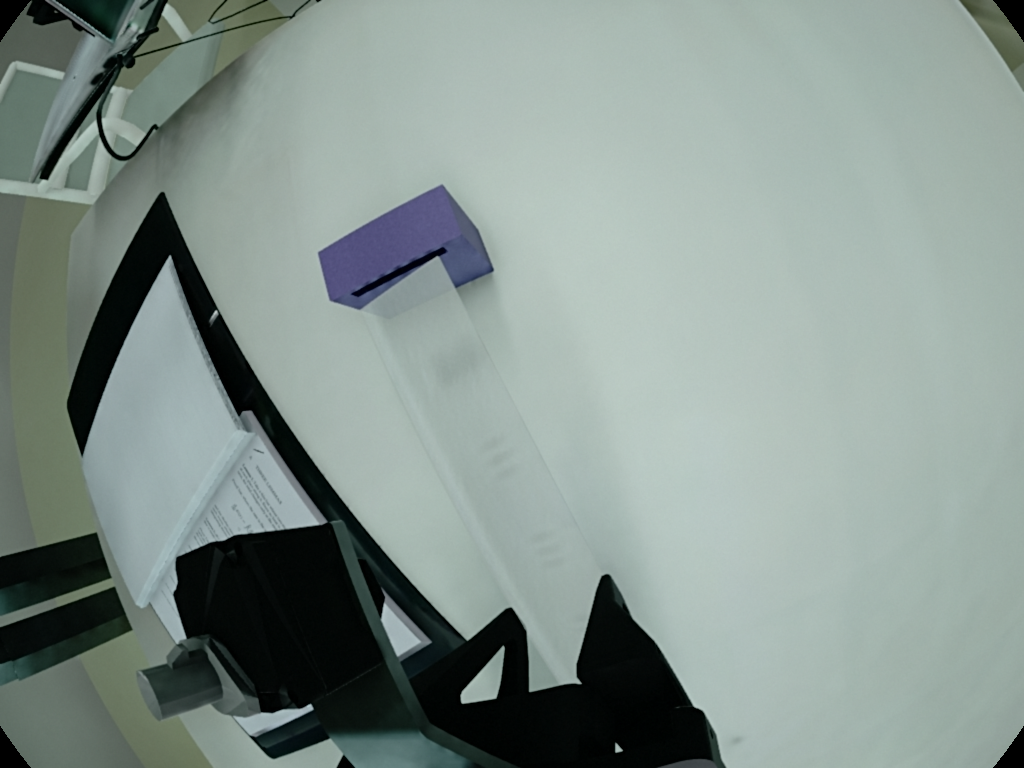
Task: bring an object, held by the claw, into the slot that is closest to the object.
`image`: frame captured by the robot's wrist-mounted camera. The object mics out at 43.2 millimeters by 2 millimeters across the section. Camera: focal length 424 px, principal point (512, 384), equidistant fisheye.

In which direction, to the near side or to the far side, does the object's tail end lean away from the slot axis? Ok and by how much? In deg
1° to the near side

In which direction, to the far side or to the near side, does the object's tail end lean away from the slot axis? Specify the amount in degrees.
1° to the near side

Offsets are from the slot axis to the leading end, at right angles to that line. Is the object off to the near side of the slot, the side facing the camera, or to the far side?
near

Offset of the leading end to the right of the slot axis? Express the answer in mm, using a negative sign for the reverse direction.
-2

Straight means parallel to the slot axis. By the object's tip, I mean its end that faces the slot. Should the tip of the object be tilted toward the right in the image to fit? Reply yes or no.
yes

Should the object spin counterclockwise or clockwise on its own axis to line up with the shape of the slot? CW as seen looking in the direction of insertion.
Clockwise

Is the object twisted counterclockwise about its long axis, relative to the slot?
Yes

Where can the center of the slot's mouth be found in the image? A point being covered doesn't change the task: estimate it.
(397, 272)

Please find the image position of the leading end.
(397, 284)

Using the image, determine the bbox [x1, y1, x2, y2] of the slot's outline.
[350, 246, 448, 297]

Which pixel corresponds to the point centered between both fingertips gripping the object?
(562, 602)

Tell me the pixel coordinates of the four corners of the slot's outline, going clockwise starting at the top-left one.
(350, 294), (443, 246), (448, 251), (358, 297)

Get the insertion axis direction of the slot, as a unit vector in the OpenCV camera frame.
[-0.35, -0.93, 0.07]

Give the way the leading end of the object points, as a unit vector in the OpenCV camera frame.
[-0.46, -0.89, 0.07]

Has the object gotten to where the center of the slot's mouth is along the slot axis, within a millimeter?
No

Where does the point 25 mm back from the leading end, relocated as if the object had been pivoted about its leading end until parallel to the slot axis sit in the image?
(415, 337)
